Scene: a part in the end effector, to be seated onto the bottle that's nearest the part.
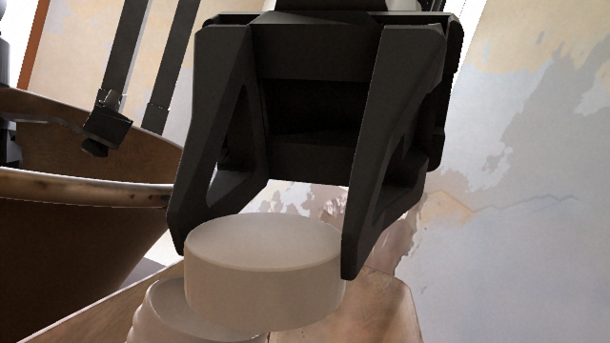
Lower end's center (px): (266, 285)
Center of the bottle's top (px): (211, 303)
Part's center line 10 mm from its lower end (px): (267, 249)
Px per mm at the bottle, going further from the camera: 1.9
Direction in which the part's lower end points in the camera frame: [-0.05, 0.98, 0.20]
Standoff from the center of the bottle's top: 11 mm
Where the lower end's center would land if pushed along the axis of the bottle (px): (253, 323)
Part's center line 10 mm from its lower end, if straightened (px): (278, 250)
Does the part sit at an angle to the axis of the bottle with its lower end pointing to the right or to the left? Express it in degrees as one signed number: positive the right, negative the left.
16
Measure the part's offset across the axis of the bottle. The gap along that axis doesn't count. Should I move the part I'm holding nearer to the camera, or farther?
I should move it farther.
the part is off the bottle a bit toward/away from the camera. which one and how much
toward, 4 mm
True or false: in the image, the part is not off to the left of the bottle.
True
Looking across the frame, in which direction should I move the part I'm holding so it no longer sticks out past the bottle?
To the left.
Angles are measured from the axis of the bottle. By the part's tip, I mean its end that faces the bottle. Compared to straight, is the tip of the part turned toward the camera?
No
